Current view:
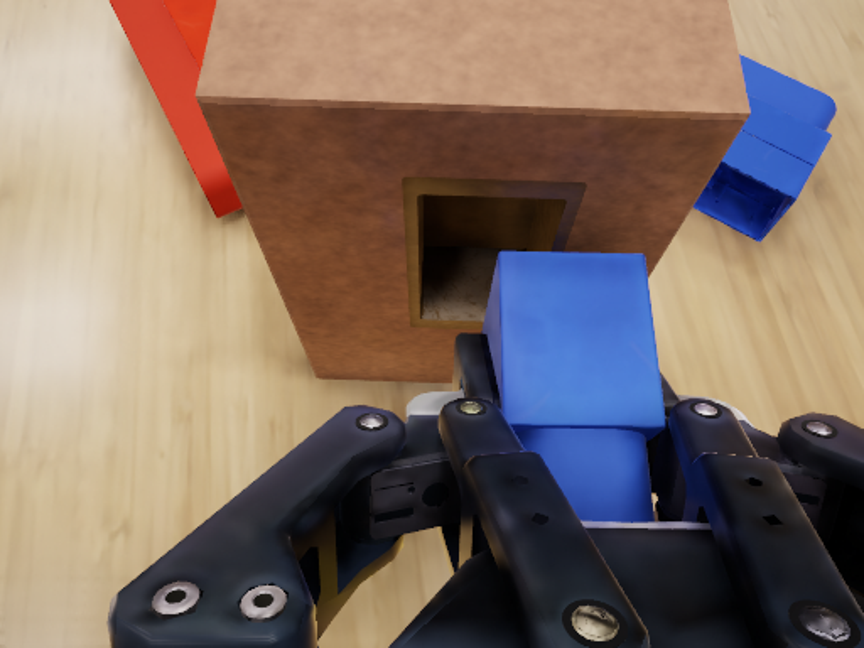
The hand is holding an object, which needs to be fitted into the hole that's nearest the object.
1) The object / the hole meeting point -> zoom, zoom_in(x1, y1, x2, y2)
zoom_in(340, 80, 790, 530)
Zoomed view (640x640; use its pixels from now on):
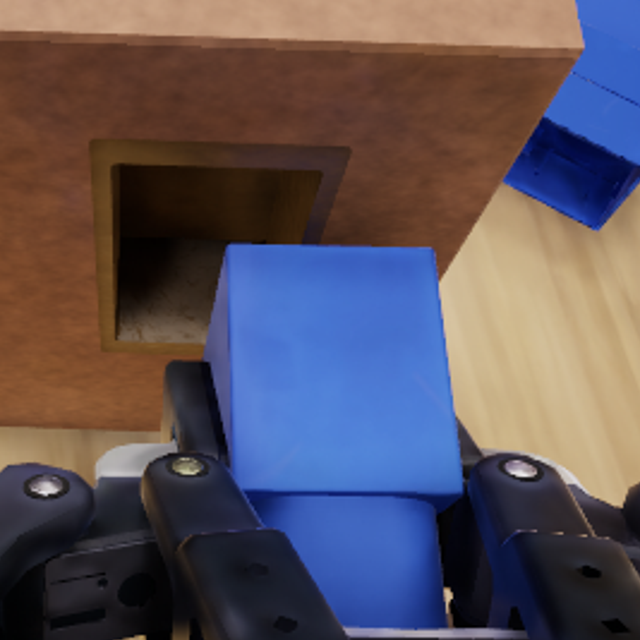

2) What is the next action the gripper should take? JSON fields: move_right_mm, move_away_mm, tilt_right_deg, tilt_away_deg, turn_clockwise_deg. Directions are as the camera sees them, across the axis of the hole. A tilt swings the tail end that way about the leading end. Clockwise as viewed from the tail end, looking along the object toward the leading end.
{"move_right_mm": -16.5, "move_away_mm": -3.7, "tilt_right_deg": -1, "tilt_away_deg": -1, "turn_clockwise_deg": -1}

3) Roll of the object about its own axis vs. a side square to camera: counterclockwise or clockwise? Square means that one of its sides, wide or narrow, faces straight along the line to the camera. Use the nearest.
clockwise
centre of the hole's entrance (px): (202, 269)
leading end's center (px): (295, 332)
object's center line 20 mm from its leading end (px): (301, 439)
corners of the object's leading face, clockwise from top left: (226, 242), (436, 246), (344, 396), (194, 393)
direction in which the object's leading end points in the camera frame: [0.01, -0.92, 0.40]
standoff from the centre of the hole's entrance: 11.2 mm
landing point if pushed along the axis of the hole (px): (293, 277)
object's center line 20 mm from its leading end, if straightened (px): (299, 438)
